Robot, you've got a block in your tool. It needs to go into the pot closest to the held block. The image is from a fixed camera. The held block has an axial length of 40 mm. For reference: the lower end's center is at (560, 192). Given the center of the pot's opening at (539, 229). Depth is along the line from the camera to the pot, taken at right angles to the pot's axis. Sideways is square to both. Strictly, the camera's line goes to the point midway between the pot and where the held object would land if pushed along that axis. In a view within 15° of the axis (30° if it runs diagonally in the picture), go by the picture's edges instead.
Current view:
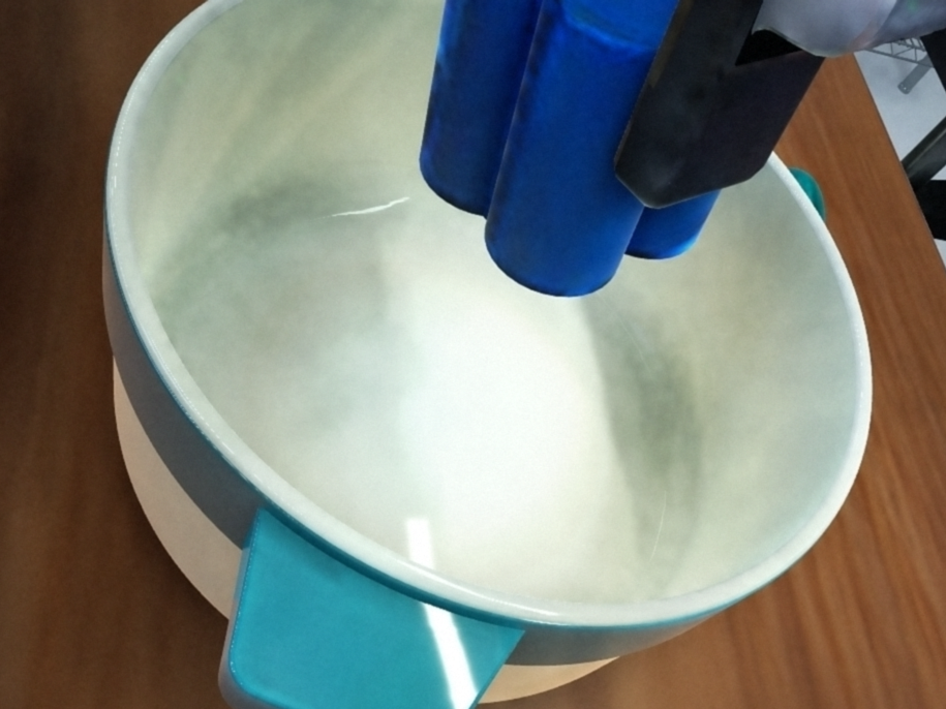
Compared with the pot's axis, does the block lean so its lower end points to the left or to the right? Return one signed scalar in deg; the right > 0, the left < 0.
10
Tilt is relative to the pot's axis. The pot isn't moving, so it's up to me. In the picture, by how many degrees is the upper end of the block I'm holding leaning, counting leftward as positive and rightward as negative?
10°
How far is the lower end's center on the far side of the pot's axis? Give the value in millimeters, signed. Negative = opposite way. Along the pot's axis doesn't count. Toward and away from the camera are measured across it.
3.0
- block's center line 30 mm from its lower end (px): (619, 17)
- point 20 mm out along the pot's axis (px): (594, 137)
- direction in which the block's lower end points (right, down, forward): [-0.22, 0.57, 0.79]
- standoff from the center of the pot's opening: 5.9 mm
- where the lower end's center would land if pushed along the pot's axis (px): (545, 218)
